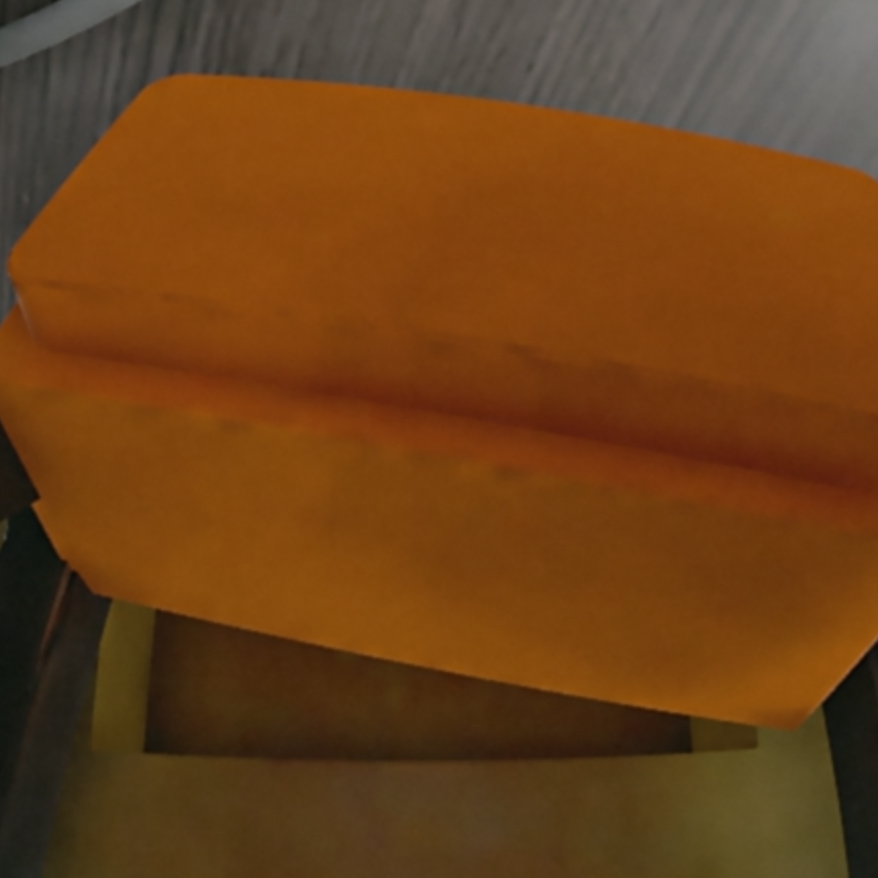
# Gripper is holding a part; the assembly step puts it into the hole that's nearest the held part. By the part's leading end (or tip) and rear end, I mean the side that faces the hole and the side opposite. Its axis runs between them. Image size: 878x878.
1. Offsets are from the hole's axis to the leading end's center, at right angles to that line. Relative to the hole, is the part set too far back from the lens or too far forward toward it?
Too far back from the lens, 4.1 mm.

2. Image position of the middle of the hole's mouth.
(428, 586)

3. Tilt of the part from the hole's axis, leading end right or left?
right

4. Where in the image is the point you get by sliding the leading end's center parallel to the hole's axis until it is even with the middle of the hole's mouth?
(453, 553)

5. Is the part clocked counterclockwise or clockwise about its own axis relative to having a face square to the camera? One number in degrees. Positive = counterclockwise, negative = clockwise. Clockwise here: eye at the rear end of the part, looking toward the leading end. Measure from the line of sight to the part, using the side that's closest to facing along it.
-7

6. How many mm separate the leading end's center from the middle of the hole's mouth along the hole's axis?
10.8 mm

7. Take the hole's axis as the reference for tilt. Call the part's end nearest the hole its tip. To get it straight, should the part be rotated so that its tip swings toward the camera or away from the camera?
Away from the camera

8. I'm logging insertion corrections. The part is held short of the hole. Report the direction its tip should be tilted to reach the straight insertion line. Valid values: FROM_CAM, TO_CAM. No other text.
FROM_CAM

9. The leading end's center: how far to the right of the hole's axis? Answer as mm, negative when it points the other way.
2.0

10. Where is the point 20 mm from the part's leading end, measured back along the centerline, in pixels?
(474, 355)

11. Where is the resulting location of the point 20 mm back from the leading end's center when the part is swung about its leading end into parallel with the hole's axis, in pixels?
(483, 392)

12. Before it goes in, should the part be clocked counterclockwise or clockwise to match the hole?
counterclockwise

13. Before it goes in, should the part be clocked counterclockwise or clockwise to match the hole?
counterclockwise

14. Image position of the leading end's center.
(462, 508)

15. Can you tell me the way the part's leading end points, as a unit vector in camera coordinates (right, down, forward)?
[0.00, 0.60, 0.80]

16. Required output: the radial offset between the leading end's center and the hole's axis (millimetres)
4.6
